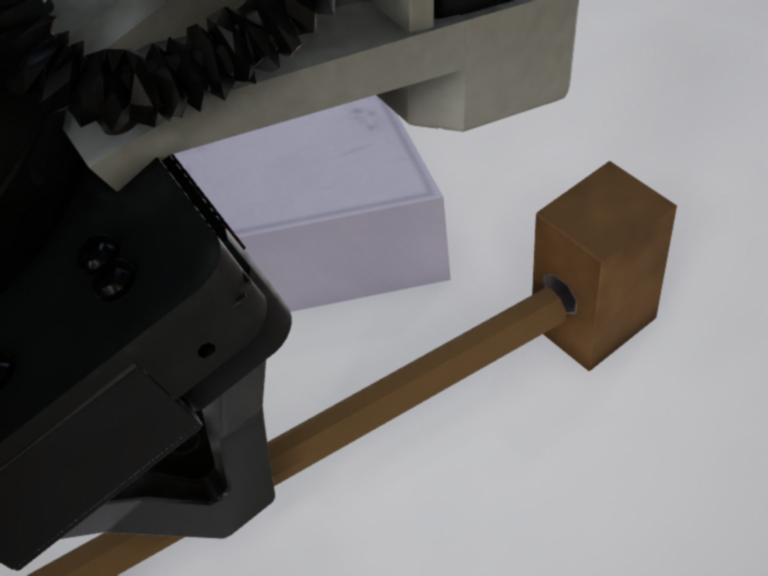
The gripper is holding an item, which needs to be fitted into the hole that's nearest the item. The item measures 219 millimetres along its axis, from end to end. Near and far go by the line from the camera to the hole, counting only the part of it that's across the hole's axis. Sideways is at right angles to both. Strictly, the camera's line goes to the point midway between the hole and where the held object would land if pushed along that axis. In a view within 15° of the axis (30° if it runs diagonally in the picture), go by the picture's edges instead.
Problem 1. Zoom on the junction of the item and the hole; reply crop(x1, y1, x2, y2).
crop(470, 260, 600, 390)
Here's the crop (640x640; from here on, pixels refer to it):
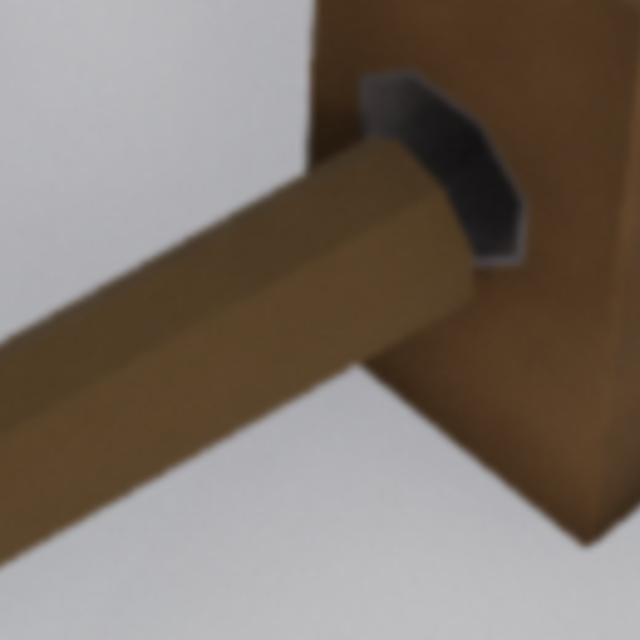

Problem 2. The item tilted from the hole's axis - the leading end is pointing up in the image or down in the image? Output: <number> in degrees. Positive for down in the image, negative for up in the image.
7.3

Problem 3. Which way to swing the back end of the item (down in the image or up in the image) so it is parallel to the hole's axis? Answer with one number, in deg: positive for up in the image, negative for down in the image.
-7.3

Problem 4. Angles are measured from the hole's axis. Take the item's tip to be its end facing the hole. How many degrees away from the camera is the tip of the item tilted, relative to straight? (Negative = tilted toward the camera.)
-5.8°

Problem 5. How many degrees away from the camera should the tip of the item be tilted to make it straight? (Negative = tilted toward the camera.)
5.8°

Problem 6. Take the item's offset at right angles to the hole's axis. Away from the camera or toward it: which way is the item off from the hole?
away

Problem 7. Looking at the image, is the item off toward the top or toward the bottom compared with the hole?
It's off toward the bottom of the image.

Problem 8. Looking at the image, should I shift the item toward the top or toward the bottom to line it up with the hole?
Shift it toward the top of the image.
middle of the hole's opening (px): [441, 169]
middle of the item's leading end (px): [418, 219]
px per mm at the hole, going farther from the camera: 10.2
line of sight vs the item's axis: 67.8°
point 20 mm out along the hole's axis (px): [135, 400]
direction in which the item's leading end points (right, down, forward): [0.85, -0.45, 0.26]
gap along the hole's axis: 2.0 mm
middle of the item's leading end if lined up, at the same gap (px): [412, 191]
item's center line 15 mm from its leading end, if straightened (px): [190, 392]
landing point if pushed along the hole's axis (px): [448, 196]
